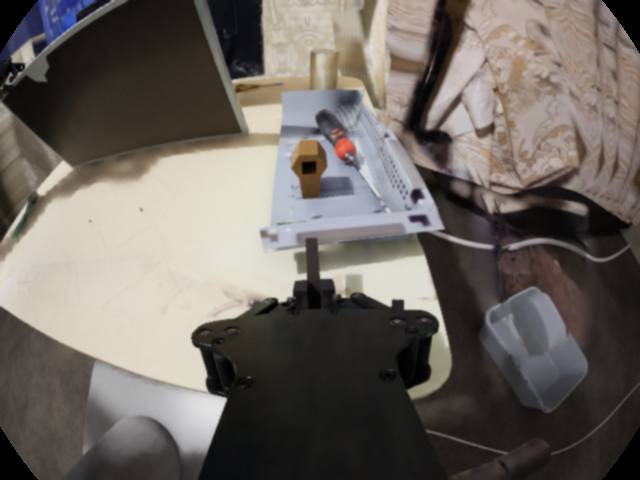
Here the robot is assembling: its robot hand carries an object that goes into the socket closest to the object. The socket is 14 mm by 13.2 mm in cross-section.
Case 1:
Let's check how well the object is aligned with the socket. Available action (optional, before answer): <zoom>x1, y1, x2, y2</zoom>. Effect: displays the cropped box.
<zoom>190, 120, 400, 330</zoom>
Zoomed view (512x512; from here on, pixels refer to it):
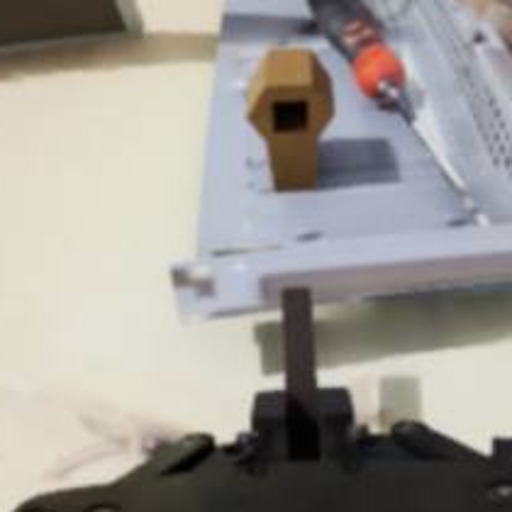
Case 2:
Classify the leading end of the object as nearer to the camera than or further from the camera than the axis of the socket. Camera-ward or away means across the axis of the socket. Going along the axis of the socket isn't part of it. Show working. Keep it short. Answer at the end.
Leading end at (296, 295), socket at (290, 117)
Gap along the axis ≈ 86.2 mm
Pushed straight in, it lands at (295, 112)
Its miss has a component of 4.0 px nearer to the camera
Scale that way ≈ 2.2 px/mm
Offset = 4.0 / 2.2 = 1.8 mm
=> Nearer
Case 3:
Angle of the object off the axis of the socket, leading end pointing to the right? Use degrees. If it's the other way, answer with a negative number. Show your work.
Leading end at (296, 295)
30 mm back along its center line: (300, 399)
If it were straight, that would be at (297, 391)
The difference has a component of 2.8 px to the right
At about 4.06 px/mm, that's 2.8 / 4.06 = 0.7 mm
Its rear end leans asin(0.7 / 30) = 1° that way, so its leading end points to the left
=> -1
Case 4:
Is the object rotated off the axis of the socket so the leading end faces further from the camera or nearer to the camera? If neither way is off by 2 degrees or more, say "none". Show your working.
If it were straight, the object would be seen about 51° from end-on
It's seen about 60° from end-on
Its rear end leans 60 - 51 = 9° further from the camera, so its leading end points nearer to the camera
=> Nearer
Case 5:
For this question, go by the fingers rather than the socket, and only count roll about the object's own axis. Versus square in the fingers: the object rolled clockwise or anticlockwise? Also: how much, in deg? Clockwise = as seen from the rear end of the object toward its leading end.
Hard to tell from this view: somewhere between 9 degrees clockwise and 21 degrees anticlockwise. A closer look or another angle would help.
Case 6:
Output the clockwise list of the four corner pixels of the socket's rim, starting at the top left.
(271, 102), (307, 100), (308, 131), (273, 132)
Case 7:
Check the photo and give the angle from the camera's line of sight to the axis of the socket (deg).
35 degrees
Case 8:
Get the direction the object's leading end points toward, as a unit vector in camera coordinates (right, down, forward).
[-0.05, -0.87, 0.50]
